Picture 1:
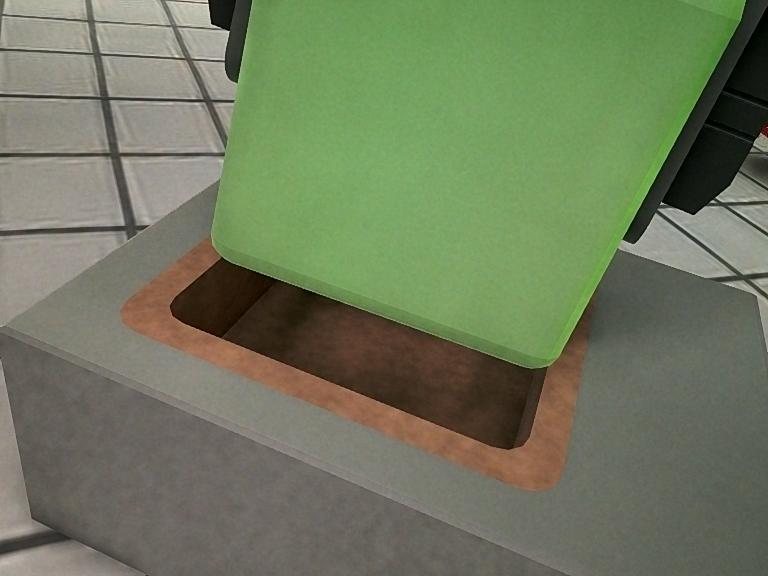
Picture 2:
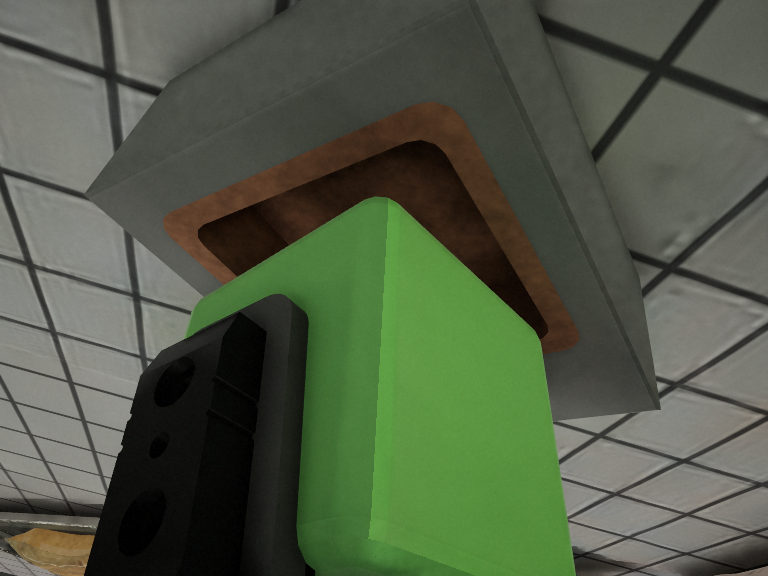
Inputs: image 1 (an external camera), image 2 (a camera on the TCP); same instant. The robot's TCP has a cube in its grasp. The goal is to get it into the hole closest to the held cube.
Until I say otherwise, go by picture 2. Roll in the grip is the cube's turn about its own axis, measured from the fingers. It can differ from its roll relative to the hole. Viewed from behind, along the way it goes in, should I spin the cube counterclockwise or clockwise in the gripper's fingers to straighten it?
clockwise

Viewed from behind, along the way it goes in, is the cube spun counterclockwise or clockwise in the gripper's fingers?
counterclockwise

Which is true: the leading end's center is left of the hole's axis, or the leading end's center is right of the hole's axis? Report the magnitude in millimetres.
0 mm

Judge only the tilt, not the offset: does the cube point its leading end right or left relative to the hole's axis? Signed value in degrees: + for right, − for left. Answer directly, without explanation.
-6.9

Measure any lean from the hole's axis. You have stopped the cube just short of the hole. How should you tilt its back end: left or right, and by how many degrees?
Left, 6.9°

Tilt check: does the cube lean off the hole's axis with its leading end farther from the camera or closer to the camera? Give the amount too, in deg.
closer, 0.3 degrees

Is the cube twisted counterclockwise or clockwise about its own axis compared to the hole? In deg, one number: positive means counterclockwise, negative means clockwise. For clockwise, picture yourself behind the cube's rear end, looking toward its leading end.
8.6

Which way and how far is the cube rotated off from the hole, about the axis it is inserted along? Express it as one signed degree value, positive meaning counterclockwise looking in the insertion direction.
+8.6°

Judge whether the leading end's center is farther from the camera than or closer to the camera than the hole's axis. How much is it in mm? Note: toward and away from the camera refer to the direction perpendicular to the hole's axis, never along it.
0 mm
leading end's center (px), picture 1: (402, 246)
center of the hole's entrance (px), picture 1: (395, 285)
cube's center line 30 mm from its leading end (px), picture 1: (465, 67)
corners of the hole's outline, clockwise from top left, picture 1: (156, 312), (315, 177), (574, 264), (524, 459)
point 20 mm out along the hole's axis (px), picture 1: (419, 180)
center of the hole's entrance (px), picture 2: (376, 285)
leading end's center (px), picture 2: (369, 314)
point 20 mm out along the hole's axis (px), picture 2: (358, 369)
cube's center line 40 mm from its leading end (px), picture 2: (354, 531)
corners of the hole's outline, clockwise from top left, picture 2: (187, 231), (432, 131), (554, 337), (344, 376)
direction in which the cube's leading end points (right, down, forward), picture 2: [0.04, -0.78, 0.62]
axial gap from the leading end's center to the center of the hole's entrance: 8 mm
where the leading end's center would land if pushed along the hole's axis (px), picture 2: (376, 285)
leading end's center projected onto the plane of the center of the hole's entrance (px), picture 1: (394, 284)

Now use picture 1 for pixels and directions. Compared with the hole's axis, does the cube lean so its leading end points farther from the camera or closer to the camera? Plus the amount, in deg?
closer, 4.0 degrees
